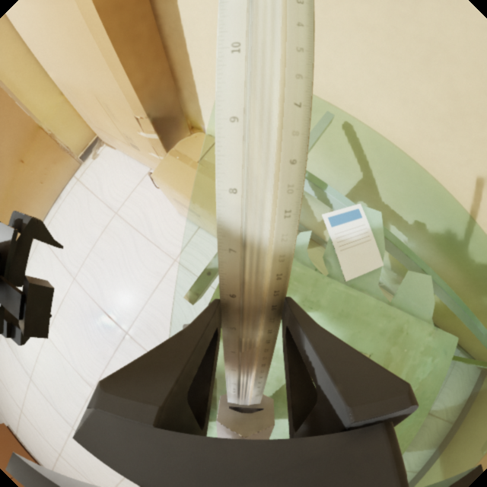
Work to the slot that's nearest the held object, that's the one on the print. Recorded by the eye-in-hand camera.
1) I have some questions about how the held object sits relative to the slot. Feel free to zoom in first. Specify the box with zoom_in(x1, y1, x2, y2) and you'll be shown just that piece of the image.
zoom_in(150, 280, 300, 430)
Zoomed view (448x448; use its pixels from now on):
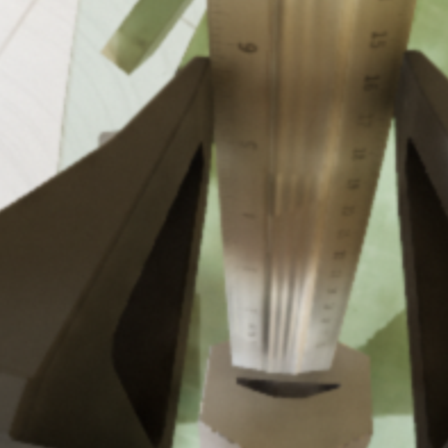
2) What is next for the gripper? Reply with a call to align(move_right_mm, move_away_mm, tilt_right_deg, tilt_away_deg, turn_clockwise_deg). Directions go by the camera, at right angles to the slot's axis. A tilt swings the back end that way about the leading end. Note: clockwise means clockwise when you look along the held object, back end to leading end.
align(3.1, 0.5, 0, 12, 0)
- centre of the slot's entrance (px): [288, 389]
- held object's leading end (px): [281, 369]
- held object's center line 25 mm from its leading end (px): [283, 344]
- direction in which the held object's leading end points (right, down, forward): [-0.03, 0.86, 0.52]
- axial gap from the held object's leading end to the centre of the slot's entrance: 14.7 mm
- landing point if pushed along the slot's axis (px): [278, 389]
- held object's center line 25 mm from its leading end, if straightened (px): [285, 329]
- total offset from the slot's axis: 3.2 mm
